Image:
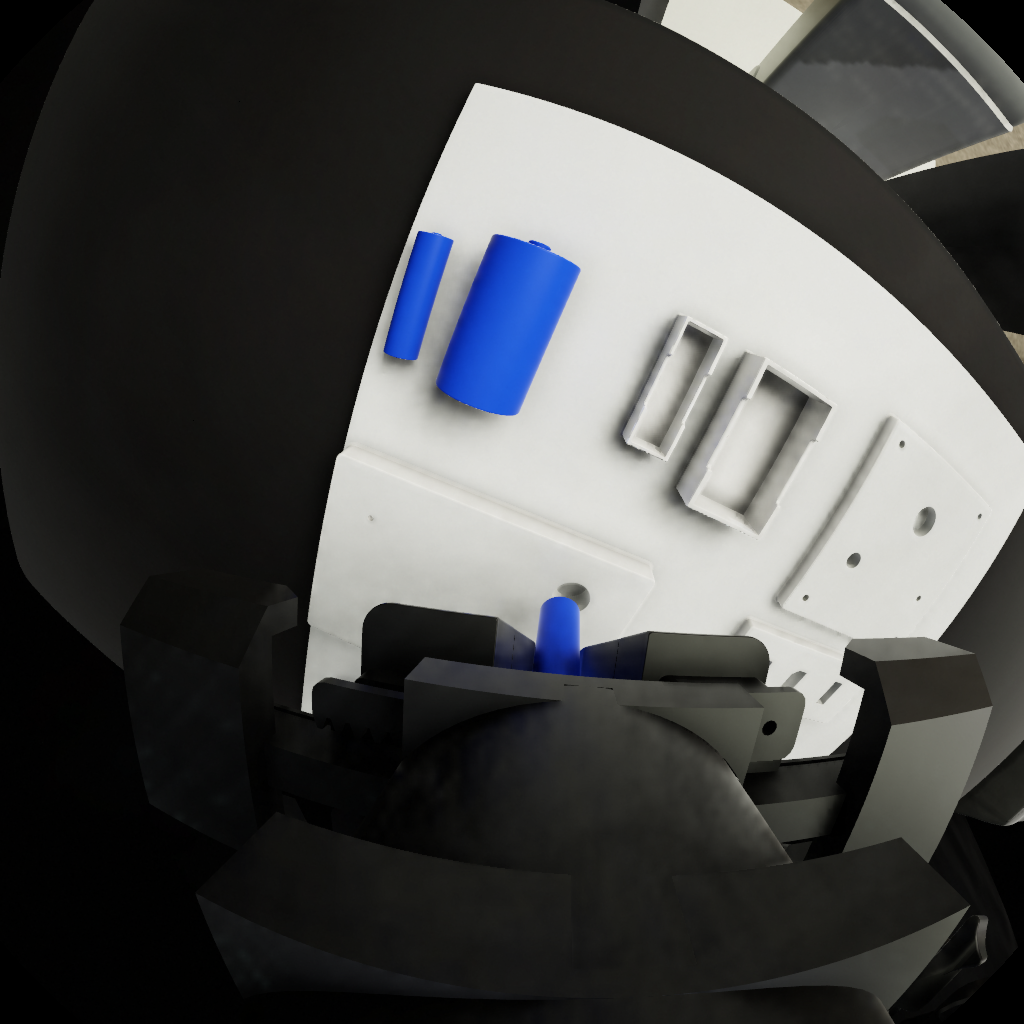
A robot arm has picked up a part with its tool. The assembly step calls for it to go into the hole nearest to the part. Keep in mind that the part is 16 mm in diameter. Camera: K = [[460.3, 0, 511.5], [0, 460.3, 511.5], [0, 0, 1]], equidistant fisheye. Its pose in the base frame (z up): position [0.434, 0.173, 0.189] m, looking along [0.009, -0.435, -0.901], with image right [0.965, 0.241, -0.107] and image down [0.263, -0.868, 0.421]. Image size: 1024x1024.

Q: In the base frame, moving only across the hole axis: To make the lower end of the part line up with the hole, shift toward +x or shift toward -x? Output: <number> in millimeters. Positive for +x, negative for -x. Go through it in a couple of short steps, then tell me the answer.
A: Move to the right ≈ 4.7 mm, along [0.96, 0.29, 0.00]
Move away from the viewer ≈ 8.6 mm, along [0.29, -0.96, 0.00]
x: 4.7 × 0.96 + 8.6 × 0.29 = 7.0 mm
=> 7.0
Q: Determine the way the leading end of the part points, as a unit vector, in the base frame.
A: [0.02, -0.04, -1.00]
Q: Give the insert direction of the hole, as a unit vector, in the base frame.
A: [0.00, 0.00, -1.00]
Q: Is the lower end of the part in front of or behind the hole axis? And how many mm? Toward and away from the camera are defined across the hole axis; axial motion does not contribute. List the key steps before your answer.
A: Leading end at [559, 612], hole at [571, 598]
Gap along the axis ≈ 21.8 mm
Pushed straight in, it lands at [560, 582]
Its miss has a component of 15.9 px toward the viewer
Scale that way ≈ 1.84 px/mm
Offset = 15.9 / 1.84 = 8.6 mm
=> in front, 8.6 mm
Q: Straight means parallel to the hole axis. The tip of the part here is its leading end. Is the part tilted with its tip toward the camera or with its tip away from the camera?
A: It's tilted 2° with its tip away from the camera.
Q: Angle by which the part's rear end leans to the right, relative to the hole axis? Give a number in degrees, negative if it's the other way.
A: -1
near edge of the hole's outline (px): [571, 582]
